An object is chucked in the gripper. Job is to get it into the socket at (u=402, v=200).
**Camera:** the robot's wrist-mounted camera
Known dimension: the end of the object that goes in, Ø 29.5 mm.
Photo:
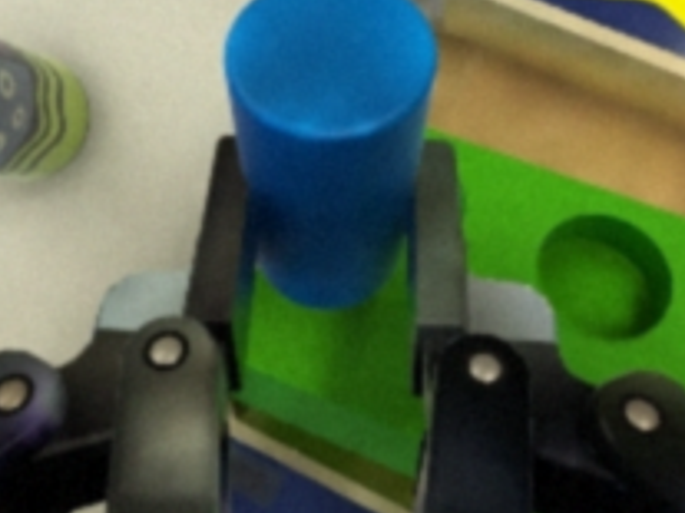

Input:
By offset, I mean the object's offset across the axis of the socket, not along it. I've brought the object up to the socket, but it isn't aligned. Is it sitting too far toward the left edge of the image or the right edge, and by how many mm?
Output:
The left edge, 15 mm
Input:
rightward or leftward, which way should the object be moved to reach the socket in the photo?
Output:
rightward
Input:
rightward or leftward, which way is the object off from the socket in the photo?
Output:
leftward
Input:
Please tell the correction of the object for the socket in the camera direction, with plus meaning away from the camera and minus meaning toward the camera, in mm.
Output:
+23 mm
